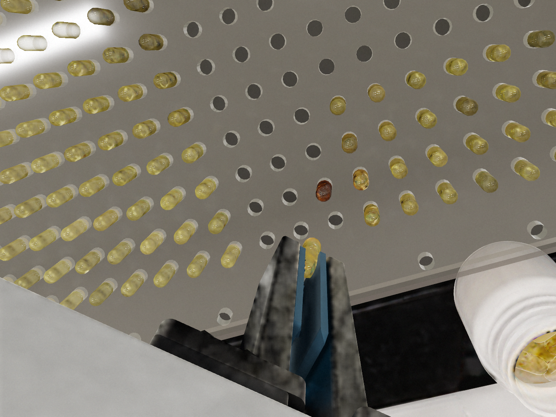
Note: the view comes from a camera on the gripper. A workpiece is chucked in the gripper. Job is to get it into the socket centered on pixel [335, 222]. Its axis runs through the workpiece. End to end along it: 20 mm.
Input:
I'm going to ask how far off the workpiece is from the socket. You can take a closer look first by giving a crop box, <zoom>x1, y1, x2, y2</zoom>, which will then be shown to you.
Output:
<zoom>220, 140, 390, 310</zoom>
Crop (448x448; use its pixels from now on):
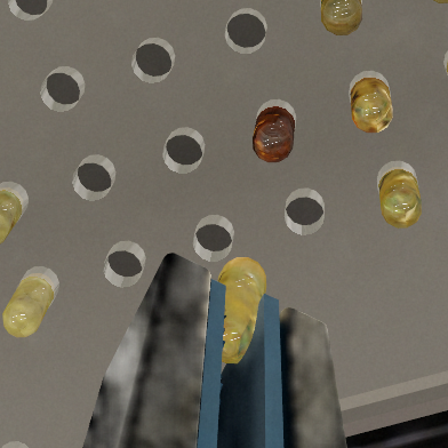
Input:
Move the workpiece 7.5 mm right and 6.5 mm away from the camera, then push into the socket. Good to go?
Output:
Not yet. Tilt the workpiece's tail end 12.2° toward the camera, pivoting on its leading end. Then make that move, and guide it straight in.
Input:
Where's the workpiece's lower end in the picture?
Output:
(245, 268)
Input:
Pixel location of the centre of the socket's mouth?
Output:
(304, 216)
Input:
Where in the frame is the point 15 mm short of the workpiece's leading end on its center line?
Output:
(232, 331)
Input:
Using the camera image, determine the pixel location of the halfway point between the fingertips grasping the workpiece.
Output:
(214, 354)
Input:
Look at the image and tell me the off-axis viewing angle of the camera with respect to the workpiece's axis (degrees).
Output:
30.6°
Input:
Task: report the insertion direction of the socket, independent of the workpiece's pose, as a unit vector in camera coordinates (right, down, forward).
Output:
[0.11, -0.26, 0.96]
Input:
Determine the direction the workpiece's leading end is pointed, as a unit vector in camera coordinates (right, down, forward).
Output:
[0.15, -0.45, 0.88]
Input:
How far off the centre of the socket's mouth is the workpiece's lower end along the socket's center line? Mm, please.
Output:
49.4 mm
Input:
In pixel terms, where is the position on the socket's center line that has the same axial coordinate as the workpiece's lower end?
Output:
(298, 323)
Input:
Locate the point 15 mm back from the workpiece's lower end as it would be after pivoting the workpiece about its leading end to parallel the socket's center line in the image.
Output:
(238, 308)
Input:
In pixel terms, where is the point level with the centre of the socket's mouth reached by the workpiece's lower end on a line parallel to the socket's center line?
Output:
(261, 171)
